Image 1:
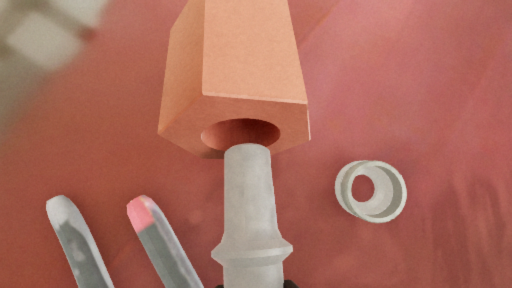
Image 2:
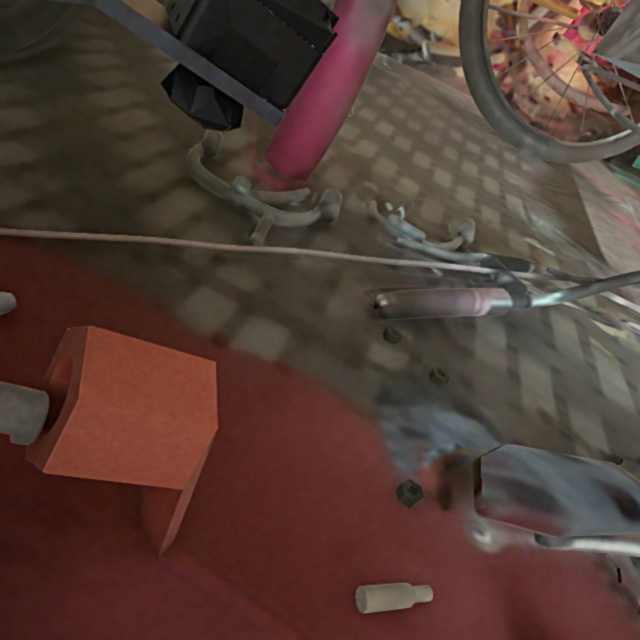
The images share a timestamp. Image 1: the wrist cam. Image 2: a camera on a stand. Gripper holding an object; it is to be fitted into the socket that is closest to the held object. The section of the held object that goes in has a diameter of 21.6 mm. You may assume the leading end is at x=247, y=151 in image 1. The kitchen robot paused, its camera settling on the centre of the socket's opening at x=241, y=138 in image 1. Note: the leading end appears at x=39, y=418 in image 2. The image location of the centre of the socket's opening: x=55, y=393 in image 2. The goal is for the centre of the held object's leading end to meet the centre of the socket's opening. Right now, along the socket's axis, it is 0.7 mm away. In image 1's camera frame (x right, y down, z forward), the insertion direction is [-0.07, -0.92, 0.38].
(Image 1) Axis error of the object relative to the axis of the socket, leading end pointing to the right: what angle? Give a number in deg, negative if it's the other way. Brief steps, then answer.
Leading end at x=247, y=151
30 mm back along its center line: x=251, y=243
If it were straight, that would be at x=252, y=243
The difference has a component of 0.8 px to the left
At about 3.31 px/mm, that's 0.8 / 3.31 = 0.2 mm
Its back end leans asin(0.2 / 30) = 0° that way
=> 0
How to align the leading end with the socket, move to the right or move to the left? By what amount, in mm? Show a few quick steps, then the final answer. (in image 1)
Leading end at x=247, y=151, socket at x=241, y=138
Gap along the axis ≈ 0.7 mm
Pushed straight in, it lands at x=247, y=149
Its miss has a component of 4.9 px to the right
Scale that way ≈ 2.96 px/mm
Offset = 4.9 / 2.96 = 1.7 mm
=> 1.7 mm left
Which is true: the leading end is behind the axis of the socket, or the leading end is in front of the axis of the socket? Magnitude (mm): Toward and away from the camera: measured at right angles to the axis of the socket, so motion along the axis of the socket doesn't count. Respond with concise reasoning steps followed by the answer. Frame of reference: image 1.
Image 1: leading end at x=247, y=151, socket at x=241, y=138
Image 2: leading end at x=39, y=418, socket at x=55, y=393
Let g be the gap along the axis, d the offset away from image 1's camera, and s the offset to the right in image 1
s ≈ 1.6 mm
In image 1 it looks 5.0 mm out along the axis: 0.91 g + 0.41 d - 0.01 s = 5.0
In image 2 it looks 8.2 mm across the axis (down is positive): 0.66 d + 0.75 s = 8.2
Solving: g = 0.7 mm, d = 10.6 mm
=> 10.6 mm behind
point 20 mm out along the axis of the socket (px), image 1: x=244, y=203
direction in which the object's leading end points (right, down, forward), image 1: [-0.07, -0.91, 0.41]
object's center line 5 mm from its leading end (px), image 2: x=21, y=415
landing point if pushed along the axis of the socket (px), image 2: x=41, y=419
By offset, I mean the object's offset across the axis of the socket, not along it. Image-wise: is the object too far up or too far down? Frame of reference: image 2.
Too far down
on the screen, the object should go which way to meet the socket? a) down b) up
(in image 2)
b
